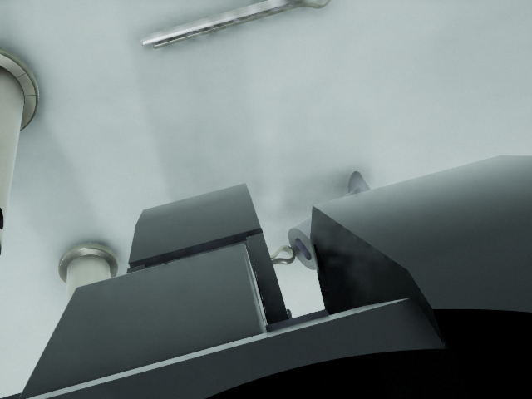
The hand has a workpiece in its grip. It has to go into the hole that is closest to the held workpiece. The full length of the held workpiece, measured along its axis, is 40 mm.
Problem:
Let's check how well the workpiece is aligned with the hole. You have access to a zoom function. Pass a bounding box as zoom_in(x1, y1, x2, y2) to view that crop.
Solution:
zoom_in(240, 200, 340, 300)
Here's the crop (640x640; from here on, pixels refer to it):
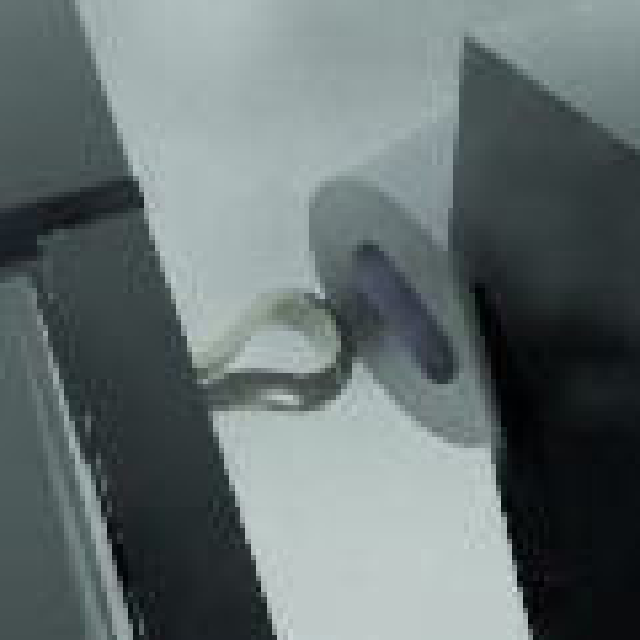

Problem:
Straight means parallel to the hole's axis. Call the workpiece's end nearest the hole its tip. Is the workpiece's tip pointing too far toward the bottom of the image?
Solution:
Yes

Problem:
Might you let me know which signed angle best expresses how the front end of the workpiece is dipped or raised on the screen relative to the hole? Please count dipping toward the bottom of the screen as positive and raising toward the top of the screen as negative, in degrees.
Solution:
+10°

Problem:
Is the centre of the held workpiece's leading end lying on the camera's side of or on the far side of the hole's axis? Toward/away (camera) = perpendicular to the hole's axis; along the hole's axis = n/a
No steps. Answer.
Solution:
Far side
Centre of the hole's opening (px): (404, 313)
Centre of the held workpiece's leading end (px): (347, 329)
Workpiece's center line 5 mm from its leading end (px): (261, 361)
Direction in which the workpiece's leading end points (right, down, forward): [0.87, -0.28, 0.39]
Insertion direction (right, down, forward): [0.79, -0.45, 0.42]

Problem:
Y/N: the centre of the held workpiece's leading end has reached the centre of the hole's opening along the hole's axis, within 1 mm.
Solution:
Yes
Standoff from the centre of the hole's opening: 0.1 mm
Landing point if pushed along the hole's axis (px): (348, 328)
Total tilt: 10°
